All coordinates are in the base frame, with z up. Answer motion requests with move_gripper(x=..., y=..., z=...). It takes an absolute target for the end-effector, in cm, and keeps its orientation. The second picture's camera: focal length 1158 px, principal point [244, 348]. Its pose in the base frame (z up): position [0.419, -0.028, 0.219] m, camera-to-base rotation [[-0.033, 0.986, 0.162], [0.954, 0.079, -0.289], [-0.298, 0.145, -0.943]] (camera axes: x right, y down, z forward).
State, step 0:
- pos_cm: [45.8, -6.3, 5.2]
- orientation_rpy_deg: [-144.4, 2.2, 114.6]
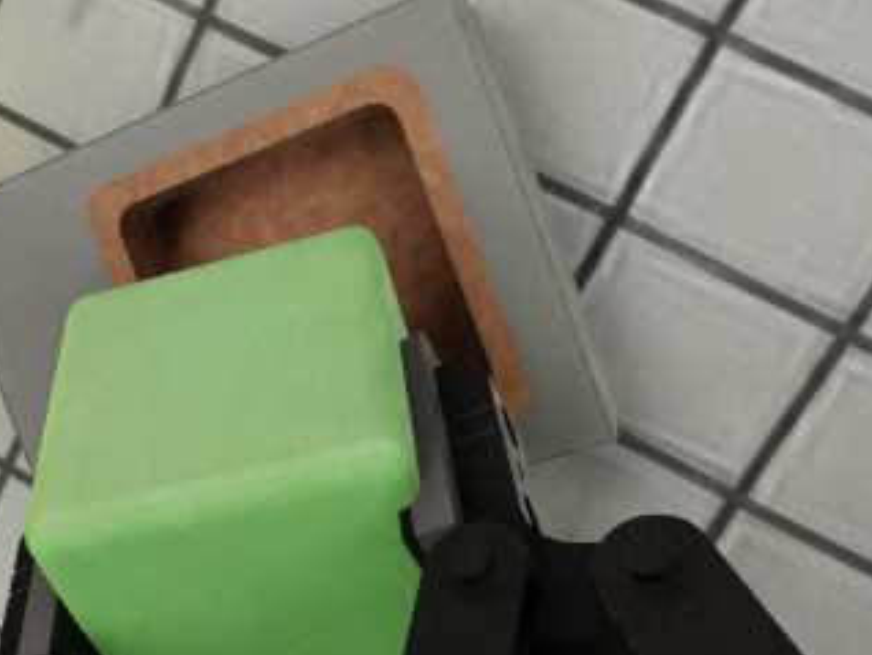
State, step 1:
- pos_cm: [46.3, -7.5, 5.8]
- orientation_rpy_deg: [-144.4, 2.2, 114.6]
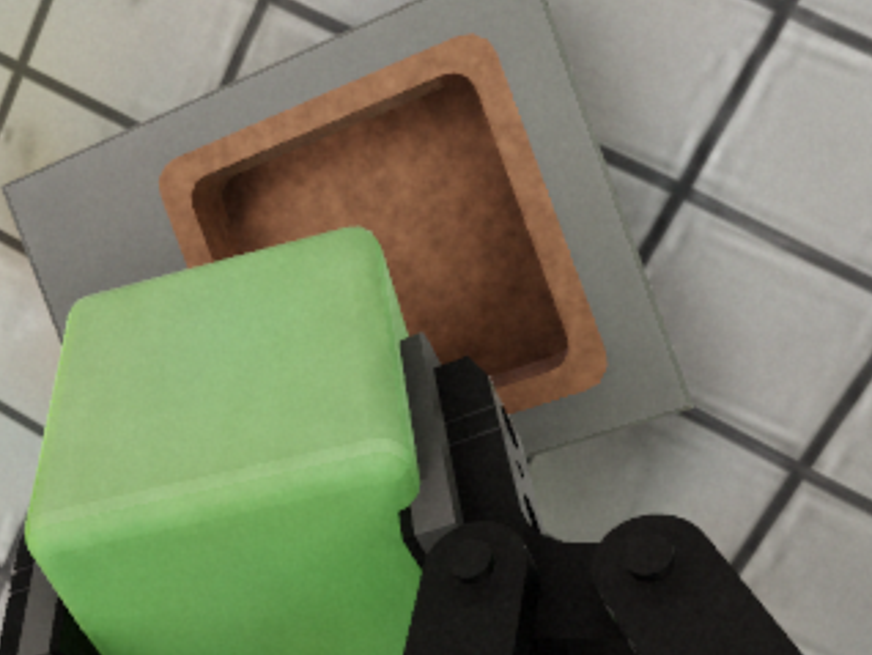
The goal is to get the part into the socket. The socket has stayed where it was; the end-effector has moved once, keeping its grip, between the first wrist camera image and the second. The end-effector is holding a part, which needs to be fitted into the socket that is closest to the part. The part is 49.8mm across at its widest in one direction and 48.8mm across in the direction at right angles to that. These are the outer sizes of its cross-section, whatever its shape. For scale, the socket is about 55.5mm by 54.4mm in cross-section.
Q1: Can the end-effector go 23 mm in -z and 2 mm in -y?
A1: move_gripper(x=46.3, y=-7.7, z=3.5)
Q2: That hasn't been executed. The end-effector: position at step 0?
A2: [45.8, -6.3, 5.2]
